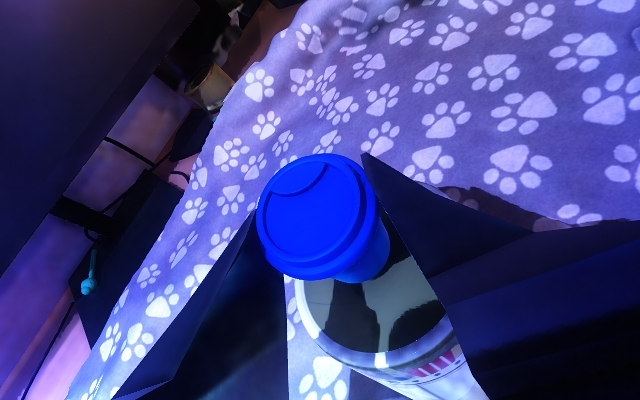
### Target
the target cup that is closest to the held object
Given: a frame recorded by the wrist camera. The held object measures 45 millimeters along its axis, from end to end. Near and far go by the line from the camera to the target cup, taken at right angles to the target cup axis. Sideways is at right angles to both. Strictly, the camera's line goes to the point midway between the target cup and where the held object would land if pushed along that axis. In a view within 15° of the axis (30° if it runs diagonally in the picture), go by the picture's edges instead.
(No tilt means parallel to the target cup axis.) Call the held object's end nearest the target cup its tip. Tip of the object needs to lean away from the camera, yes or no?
No
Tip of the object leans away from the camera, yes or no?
Yes
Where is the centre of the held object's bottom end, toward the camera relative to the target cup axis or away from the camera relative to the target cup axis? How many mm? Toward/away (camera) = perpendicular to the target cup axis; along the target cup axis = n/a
away, 5 mm
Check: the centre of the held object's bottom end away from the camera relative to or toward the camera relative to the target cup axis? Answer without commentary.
away
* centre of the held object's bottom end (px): (355, 248)
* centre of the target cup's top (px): (373, 261)
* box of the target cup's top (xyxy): [295, 178, 477, 369]
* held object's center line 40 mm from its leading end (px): (311, 211)
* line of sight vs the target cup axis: 34°
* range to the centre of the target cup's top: 14.0 cm
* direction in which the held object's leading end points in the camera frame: [0.40, 0.38, 0.83]
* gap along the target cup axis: 8 mm
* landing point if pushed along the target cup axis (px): (365, 255)
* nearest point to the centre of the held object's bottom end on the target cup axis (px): (363, 254)
